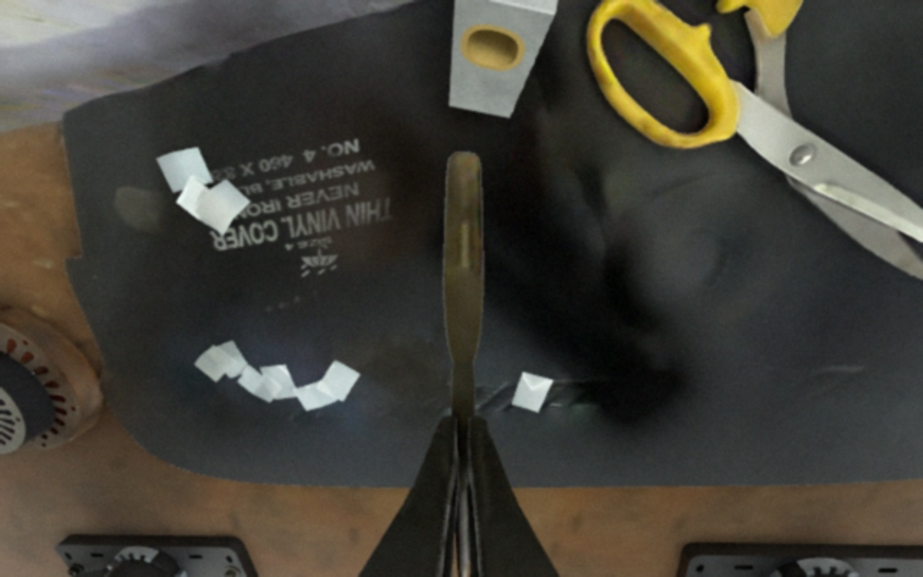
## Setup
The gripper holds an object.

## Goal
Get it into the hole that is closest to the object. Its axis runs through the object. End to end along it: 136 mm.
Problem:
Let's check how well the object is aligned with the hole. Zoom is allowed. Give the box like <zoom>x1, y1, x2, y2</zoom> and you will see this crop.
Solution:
<zoom>230, 0, 590, 360</zoom>
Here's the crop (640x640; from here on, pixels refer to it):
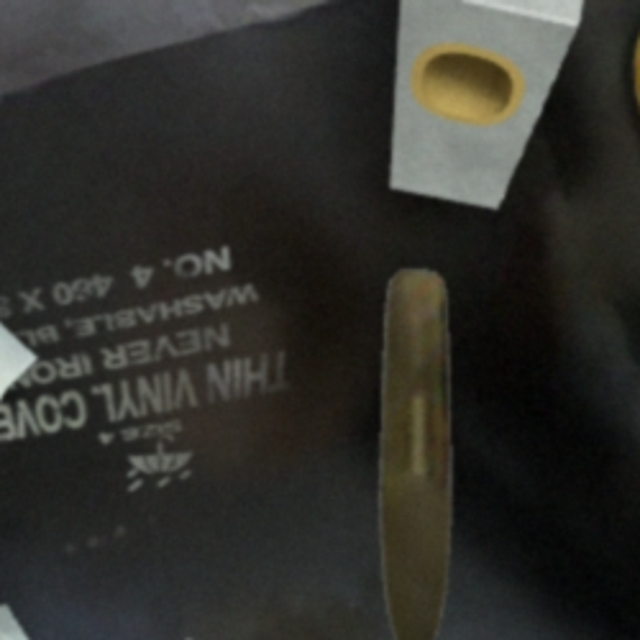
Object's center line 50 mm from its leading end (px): (414, 521)

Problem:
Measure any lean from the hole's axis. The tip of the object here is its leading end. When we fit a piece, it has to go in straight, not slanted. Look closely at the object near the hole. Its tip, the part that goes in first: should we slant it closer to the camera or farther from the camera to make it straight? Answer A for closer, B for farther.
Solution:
A
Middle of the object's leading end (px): (416, 279)

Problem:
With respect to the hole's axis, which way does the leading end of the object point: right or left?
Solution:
Left

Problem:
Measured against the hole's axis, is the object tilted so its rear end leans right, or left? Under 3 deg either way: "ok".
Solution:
Right

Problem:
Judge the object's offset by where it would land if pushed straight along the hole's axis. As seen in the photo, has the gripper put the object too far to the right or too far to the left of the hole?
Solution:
It has put it too far to the left.

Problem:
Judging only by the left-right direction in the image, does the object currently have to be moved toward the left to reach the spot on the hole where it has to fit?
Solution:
No
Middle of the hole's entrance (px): (466, 88)
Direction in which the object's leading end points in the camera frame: [0.01, -0.99, 0.15]
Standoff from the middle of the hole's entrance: 30.7 mm

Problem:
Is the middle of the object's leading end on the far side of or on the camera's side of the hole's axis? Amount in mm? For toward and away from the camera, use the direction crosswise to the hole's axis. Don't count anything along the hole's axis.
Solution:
Far side, 11.6 mm
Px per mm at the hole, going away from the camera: 4.2
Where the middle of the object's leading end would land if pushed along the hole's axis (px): (439, 127)
